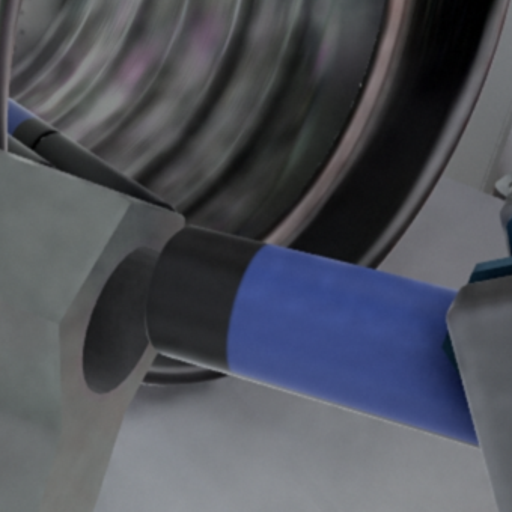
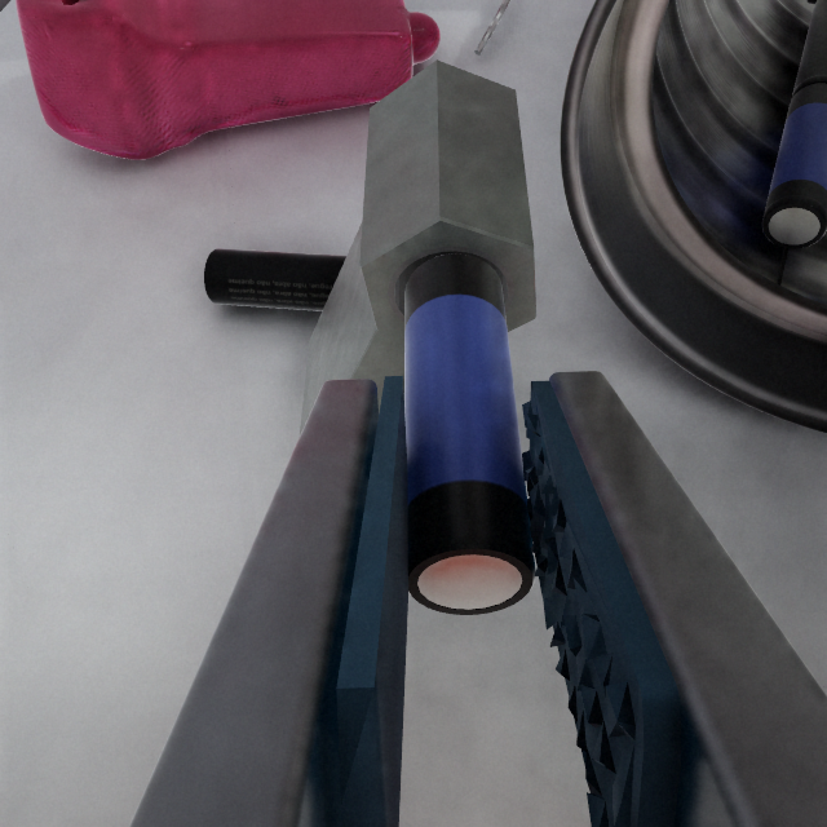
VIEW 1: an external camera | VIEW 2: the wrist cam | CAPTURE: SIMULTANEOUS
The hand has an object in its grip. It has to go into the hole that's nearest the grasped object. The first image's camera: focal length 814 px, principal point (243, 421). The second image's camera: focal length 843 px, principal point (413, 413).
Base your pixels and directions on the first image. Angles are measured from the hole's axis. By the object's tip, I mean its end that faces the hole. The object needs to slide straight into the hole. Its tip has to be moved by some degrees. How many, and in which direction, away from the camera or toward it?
2 degrees, toward the camera.
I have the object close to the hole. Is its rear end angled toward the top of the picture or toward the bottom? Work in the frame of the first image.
Top
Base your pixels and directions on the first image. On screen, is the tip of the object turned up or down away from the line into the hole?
down
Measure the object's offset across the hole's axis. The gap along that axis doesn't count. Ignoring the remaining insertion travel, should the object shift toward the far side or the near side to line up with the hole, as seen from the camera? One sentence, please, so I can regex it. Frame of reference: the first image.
It should shift toward the far side.
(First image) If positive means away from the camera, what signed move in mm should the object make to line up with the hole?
+3 mm
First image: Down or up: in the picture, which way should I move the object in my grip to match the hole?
down
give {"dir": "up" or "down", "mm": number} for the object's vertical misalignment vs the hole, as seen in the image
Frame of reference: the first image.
{"dir": "up", "mm": 5}
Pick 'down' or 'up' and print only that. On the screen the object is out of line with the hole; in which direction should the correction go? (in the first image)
down
